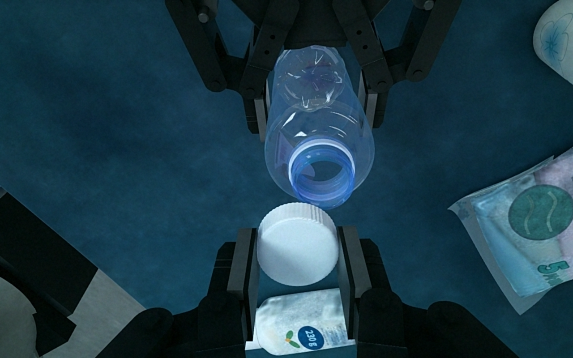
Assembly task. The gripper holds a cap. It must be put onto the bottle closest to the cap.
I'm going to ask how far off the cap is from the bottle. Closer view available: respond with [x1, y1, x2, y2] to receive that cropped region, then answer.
[180, 100, 350, 270]
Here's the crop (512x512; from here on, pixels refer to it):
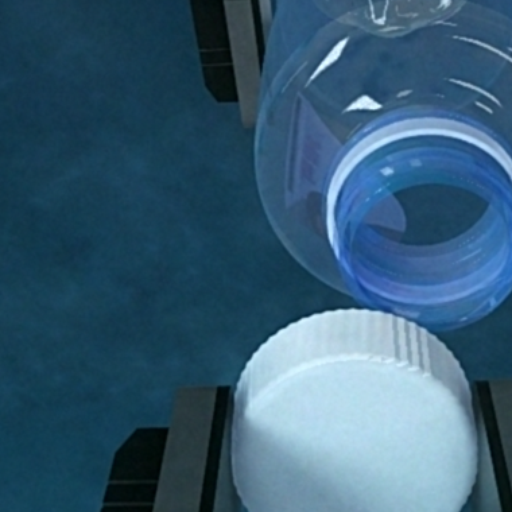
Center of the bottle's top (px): (431, 256)
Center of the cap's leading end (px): (352, 413)
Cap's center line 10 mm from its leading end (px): (354, 457)
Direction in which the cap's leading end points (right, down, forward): [0.00, -0.43, 0.90]
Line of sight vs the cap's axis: 33°
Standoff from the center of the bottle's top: 29.8 mm
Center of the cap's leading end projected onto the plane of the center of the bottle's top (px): (350, 294)

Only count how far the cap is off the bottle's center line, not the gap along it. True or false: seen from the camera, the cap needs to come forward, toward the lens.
True

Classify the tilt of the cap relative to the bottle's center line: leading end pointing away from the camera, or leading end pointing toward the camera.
Away

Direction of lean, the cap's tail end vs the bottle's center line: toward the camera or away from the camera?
Toward

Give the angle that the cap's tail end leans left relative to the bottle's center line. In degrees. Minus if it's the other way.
-1
